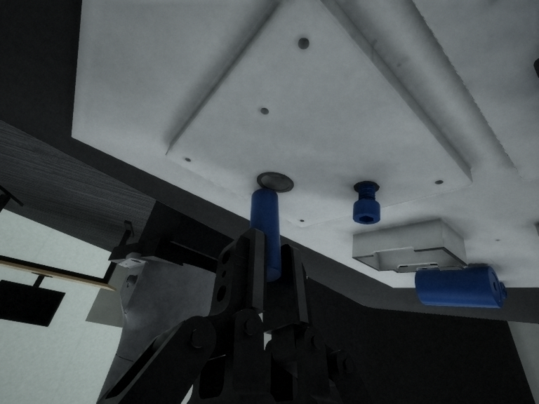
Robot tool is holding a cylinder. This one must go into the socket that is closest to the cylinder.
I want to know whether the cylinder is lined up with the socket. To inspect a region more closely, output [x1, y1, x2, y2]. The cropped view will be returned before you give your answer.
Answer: [230, 160, 330, 260]
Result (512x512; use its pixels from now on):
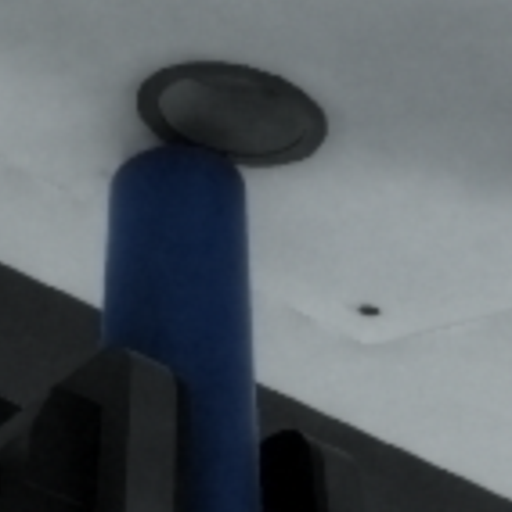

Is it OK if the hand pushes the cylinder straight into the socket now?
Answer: Not yet. Tilt the cylinder's rear end 10° left and 17° farther from the camera, pivoting on its leading end. Shift the cylinder 4.2 mm right and 9.8 mm closer to the camera. Then push it straight in.
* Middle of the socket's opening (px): (231,118)
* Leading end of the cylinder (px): (177,190)
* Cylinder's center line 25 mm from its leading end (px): (179,362)
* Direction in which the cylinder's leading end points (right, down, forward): [-0.02, -0.73, 0.68]
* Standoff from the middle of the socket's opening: 5.2 mm
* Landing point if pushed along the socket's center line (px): (186,152)
